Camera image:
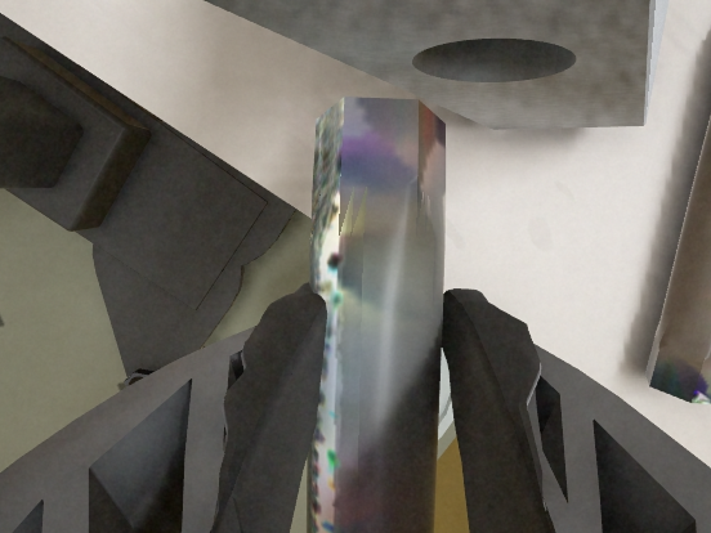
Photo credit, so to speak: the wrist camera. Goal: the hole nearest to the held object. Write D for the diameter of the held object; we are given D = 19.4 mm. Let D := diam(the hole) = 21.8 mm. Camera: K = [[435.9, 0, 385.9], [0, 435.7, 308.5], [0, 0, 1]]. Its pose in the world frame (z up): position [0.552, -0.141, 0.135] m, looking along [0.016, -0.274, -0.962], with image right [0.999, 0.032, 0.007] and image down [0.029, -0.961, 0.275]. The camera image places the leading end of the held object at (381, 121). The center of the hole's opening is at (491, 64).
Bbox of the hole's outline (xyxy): [411, 38, 575, 82]
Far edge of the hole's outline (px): (482, 82)
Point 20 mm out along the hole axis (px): (477, 213)
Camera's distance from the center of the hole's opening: 7.0 cm
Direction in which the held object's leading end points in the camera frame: [0.03, -1.00, -0.07]
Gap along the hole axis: 7.9 mm
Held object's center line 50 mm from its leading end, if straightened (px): (370, 434)

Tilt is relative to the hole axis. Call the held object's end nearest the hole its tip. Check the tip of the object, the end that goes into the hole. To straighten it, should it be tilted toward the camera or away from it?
Toward the camera

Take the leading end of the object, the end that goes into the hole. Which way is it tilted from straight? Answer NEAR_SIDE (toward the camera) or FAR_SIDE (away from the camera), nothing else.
FAR_SIDE

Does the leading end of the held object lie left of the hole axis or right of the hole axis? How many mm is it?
Left, 14.7 mm

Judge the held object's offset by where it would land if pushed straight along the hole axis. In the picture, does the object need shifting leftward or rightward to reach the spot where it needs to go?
It needs shifting rightward.

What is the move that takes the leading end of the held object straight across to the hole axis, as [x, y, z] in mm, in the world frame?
[14.8, -0.1, -0.3]

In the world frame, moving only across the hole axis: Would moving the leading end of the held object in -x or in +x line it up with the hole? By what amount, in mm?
+x, 14.8 mm

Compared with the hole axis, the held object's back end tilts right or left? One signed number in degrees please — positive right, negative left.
2

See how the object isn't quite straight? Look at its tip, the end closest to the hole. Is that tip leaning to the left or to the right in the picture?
Left

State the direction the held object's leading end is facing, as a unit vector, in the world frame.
[0.00, 0.98, -0.21]

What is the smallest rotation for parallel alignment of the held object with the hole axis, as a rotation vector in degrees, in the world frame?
[12, 0, -1]

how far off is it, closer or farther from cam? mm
closer, 1.8 mm

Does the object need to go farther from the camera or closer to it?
Farther from the camera, by 1.8 mm.
